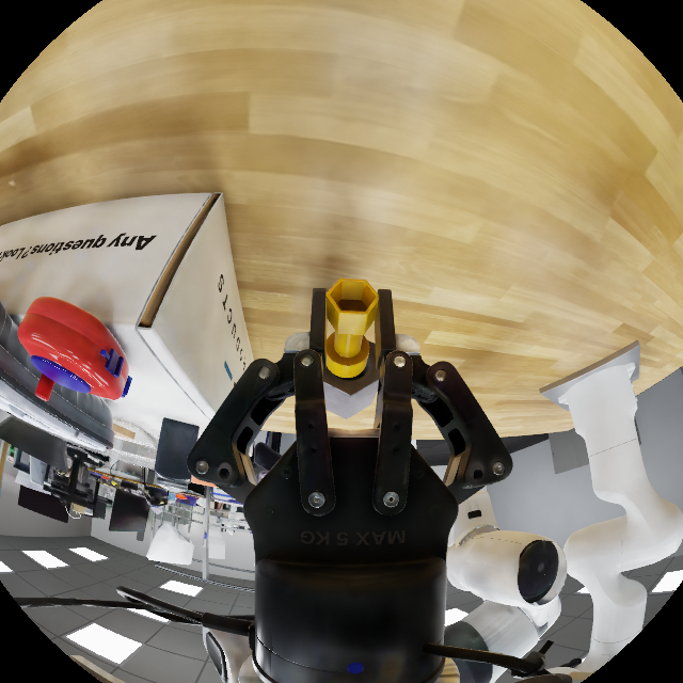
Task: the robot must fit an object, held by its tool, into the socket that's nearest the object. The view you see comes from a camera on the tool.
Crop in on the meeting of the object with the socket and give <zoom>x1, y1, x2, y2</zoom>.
<zoom>270, 250, 430, 410</zoom>
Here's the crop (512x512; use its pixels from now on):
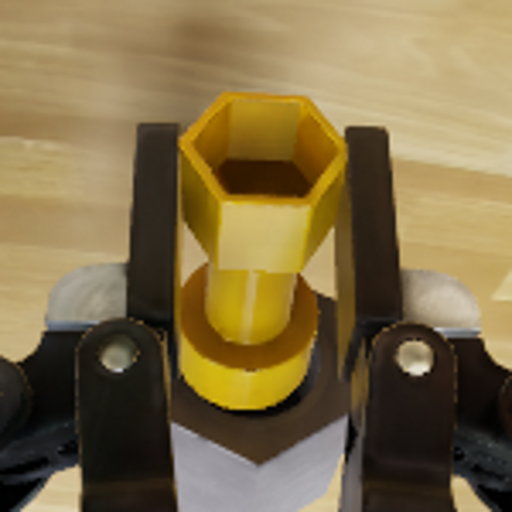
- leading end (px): [243, 351]
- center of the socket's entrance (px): [252, 356]
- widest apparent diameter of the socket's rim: 136 px
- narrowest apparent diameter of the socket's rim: 119 px
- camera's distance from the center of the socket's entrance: 20.2 cm
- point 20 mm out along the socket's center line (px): [259, 309]
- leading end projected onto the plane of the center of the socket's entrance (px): [242, 356]
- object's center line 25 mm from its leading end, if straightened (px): [250, 290]
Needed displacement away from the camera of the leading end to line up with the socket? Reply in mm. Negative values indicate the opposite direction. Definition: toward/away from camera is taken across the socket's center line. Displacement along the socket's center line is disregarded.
0
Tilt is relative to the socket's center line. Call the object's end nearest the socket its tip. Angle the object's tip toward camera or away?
away
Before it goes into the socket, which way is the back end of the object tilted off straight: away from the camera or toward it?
The back end is tilted 2° away from the camera.
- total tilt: 2°
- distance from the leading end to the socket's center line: 2 mm
